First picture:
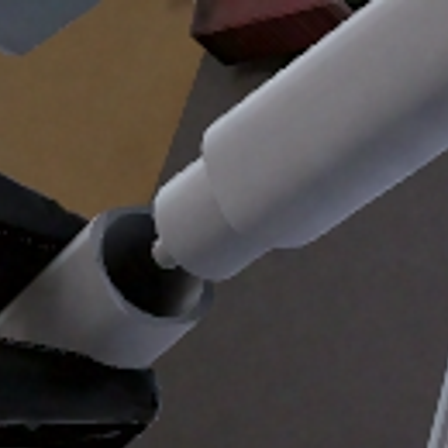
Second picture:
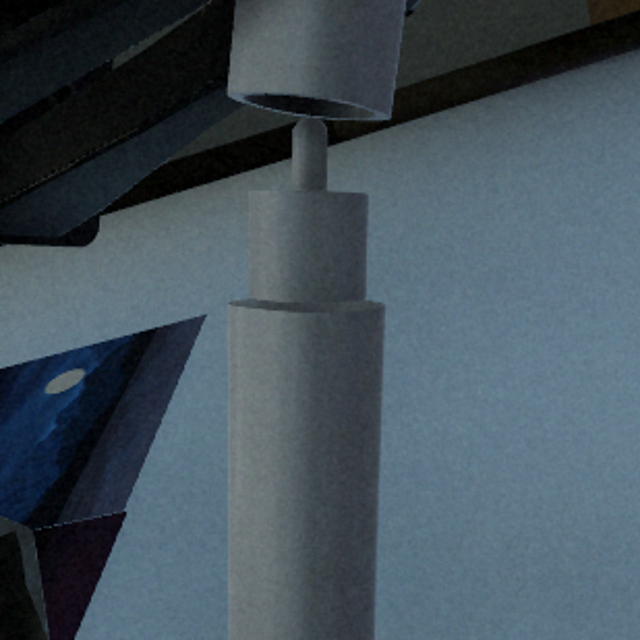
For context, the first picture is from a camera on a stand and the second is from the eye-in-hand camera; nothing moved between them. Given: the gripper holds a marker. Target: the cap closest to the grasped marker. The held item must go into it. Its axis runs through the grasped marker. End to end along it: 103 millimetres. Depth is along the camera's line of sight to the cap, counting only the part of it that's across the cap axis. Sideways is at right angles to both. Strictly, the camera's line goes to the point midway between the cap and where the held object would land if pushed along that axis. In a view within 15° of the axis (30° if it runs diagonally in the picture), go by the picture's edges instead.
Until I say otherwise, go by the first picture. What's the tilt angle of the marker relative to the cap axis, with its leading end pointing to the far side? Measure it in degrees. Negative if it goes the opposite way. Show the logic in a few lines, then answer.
Leading end at (159, 258)
30 mm back along its center line: (366, 108)
If it were straight, that would be at (337, 92)
The difference has a component of 12.7 px to the far side
At about 7.81 px/mm, that's 12.7 / 7.81 = 1.6 mm
Its back end leans asin(1.6 / 30) = 3° that way, so its leading end points to the near side
So: -3
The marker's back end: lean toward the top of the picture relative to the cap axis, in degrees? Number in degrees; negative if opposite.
-5
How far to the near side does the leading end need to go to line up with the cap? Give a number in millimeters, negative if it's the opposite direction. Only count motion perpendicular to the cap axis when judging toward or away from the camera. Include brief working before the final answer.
The first picture: leading end at (159, 258), cap at (152, 265)
The second picture: leading end at (310, 116), cap at (309, 107)
Let g be the gap along the axis, d the offset away from the first picture's camera, and s the offset downward in the first picture
s ≈ 0.0 mm
In the first picture it looks 0.8 mm out along the axis: 0.68 g + 0.73 d = 0.8
In the second picture it looks 0.8 mm out along the axis: 0.99 g - 0.12 d + 0.05 s = 0.8
Solving: g = 0.8 mm, d = 0.3 mm
So: +0.3
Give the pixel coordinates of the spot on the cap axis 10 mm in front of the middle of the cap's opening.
(207, 213)
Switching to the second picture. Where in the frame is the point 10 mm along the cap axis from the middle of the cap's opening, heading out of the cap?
(296, 227)
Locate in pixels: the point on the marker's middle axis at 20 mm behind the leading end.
(307, 352)
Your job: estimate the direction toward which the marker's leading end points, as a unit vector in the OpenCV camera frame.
[0.02, -0.98, -0.19]
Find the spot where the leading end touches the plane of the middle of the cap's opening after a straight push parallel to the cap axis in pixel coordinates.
(311, 106)
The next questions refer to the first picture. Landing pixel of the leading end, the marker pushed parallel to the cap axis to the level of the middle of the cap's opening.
(154, 262)
